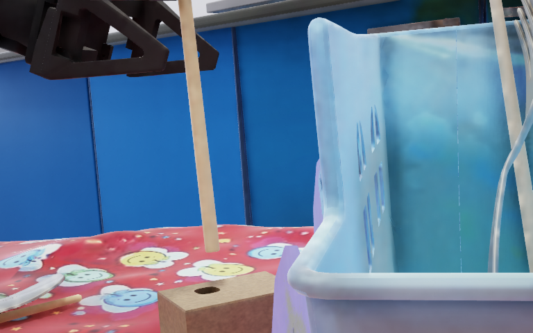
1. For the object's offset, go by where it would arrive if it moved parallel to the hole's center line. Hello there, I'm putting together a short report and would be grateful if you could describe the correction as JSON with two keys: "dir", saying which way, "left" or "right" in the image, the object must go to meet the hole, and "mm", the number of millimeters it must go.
{"dir": "left", "mm": 3}

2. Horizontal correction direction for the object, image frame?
left

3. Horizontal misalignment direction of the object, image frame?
right

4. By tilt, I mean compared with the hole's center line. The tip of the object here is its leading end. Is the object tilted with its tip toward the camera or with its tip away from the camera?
It's tilted 13° with its tip toward the camera.

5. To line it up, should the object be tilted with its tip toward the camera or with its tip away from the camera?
Tilt it 13° with its tip away from the camera.

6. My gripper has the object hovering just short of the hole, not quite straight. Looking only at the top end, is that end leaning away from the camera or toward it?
Away from the camera.

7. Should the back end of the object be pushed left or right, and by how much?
Right, 2°

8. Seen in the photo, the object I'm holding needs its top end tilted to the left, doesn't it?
No

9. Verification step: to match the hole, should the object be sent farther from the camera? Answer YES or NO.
NO

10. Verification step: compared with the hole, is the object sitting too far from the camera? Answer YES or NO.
YES

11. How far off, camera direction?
6 mm too far from the camera.
